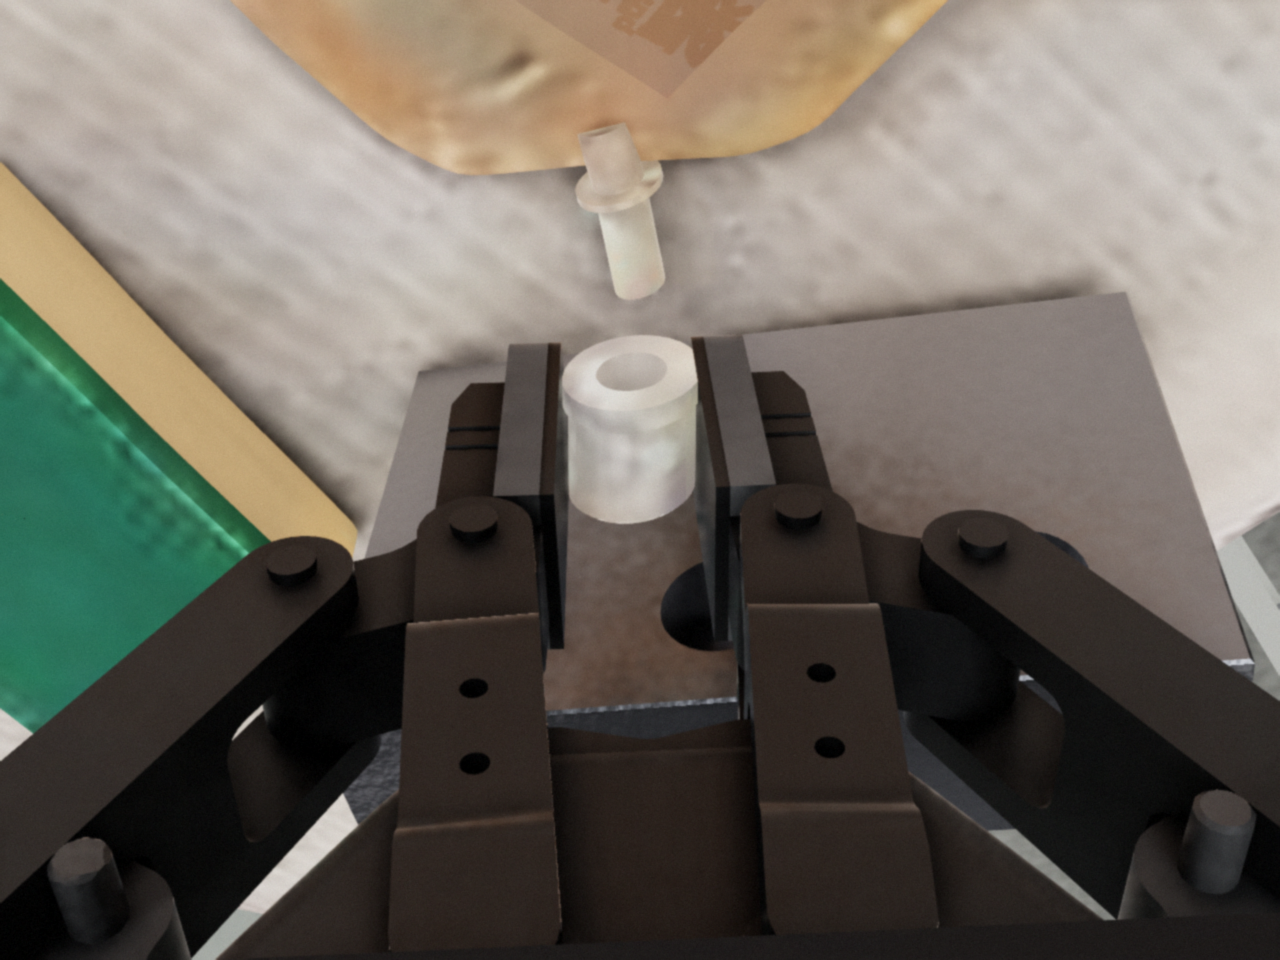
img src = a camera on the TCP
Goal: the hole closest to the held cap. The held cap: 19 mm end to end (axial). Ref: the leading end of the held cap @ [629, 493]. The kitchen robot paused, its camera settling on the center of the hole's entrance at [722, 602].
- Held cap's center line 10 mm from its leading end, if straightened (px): [614, 434]
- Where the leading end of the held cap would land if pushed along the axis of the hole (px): [660, 625]

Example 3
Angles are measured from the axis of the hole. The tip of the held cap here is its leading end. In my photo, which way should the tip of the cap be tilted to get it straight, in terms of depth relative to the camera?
Away from the camera

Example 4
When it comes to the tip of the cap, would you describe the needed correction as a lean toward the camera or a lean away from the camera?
Away

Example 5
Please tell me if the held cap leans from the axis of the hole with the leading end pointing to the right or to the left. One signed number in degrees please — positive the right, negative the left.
-11

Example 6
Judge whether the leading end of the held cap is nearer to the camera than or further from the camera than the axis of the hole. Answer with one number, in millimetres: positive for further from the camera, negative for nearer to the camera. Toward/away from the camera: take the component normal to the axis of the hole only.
-2
